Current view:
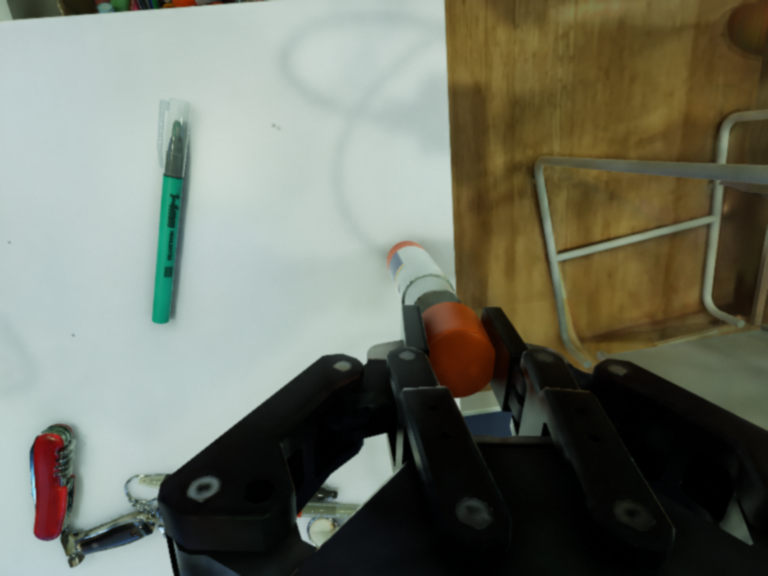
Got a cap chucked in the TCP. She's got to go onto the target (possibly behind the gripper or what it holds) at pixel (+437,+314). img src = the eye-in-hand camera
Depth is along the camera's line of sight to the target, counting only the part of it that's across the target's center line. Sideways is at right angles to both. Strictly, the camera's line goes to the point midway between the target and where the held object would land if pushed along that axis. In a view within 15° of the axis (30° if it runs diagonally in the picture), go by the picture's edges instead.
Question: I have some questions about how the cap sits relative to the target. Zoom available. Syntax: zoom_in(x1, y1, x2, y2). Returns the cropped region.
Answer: zoom_in(380, 270, 510, 400)
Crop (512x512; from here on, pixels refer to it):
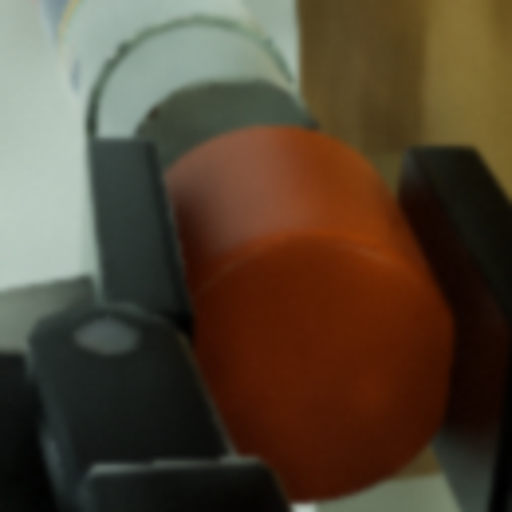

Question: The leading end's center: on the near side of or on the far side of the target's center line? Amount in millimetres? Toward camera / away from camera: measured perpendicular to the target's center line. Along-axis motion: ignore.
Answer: 0 mm

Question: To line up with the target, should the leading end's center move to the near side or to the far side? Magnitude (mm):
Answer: 0 mm

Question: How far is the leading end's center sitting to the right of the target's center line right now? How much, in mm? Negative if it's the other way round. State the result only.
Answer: 0

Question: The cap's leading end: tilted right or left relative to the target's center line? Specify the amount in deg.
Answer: Right, 5.1°

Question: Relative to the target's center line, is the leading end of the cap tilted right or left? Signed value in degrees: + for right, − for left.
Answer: +5.1
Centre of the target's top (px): (225, 175)
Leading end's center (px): (267, 251)
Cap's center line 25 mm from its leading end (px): (307, 375)
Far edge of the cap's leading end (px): (326, 356)
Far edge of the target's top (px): (272, 259)
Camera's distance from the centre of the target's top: 19.4 cm
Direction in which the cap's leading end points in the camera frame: [0.00, -0.33, 0.94]
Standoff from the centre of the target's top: 22 mm
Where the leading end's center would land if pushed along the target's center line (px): (223, 173)
